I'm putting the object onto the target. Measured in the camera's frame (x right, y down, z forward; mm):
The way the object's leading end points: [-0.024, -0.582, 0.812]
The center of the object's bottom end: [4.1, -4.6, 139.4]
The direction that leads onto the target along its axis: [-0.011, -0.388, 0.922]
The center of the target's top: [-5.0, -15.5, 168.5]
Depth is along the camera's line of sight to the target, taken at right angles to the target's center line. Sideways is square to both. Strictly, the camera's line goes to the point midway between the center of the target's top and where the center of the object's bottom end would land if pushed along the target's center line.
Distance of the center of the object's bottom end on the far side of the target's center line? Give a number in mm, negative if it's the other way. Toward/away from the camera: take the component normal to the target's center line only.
-1.0
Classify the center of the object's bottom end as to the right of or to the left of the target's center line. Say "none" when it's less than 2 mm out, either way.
right
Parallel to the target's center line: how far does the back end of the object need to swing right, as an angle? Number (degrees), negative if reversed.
-0.5
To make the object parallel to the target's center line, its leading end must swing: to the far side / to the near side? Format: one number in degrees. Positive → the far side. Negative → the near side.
12.8
